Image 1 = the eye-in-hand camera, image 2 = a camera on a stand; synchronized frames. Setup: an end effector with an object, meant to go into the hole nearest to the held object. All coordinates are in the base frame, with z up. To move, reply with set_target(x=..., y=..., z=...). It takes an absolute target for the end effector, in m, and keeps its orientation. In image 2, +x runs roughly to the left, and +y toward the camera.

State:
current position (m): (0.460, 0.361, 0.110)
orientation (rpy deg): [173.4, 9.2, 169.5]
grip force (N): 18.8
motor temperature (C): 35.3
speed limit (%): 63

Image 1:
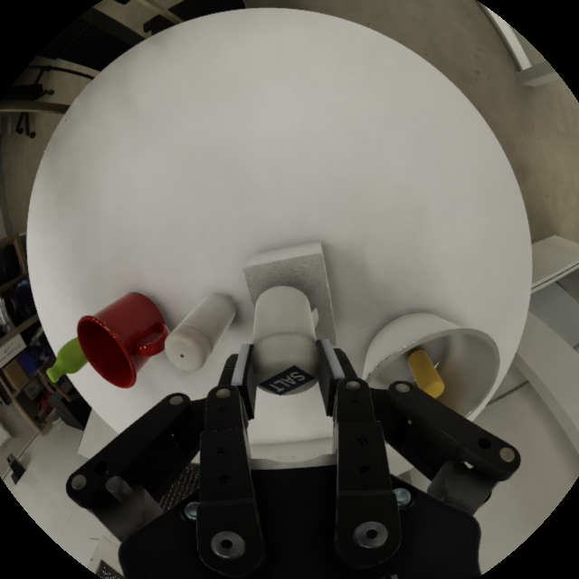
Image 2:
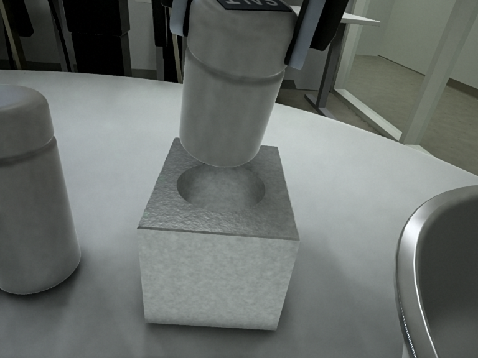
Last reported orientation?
[173.4, 9.2, 169.5]
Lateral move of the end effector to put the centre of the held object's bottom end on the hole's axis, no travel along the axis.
set_target(x=0.457, y=0.377, z=0.110)
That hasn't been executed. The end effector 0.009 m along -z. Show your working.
Now at (0.460, 0.361, 0.110)
Move by (0.000, 0.000, -0.009)
x: 0.460 + 0.000 = 0.460
y: 0.361 + 0.000 = 0.361
z: 0.110 - 0.009 = 0.101
Answer: set_target(x=0.460, y=0.361, z=0.101)
